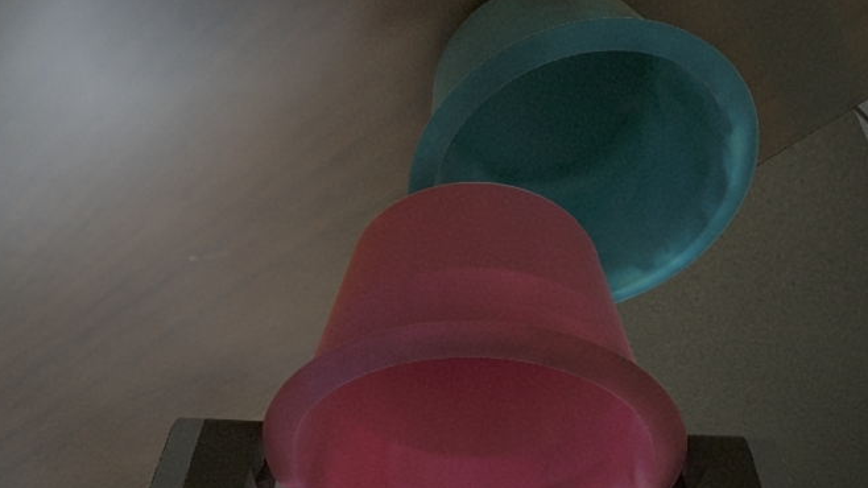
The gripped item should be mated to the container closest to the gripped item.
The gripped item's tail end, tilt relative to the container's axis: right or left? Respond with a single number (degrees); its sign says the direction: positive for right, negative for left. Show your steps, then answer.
Leading end at [474, 276]
30 mm back along its center line: [472, 391]
If it were straight, that would be at [495, 387]
The difference has a component of 23.4 px left
At about 5.41 px/mm, that's 23.4 / 5.41 = 4.3 mm
Its tail end leans asin(4.3 / 30) = 8° that way, so its leading end points right
Final answer: -8

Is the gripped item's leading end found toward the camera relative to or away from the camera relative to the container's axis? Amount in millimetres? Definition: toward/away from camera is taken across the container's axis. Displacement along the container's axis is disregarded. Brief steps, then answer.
Leading end at [474, 276], container at [585, 193]
Gap along the axis ≈ 9.0 mm
Pushed straight in, it lands at [468, 249]
Its miss has a component of 20.2 px away from the camera
Scale that way ≈ 3.51 px/mm
Offset = 20.2 / 3.51 = 5.8 mm
Final answer: Away, 5.8 mm
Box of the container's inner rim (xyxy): [435, 51, 735, 302]
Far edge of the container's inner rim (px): [606, 294]
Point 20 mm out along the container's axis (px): [610, 255]
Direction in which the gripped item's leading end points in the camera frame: [0.03, -0.70, 0.71]
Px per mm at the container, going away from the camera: 3.6
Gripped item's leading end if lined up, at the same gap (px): [595, 219]
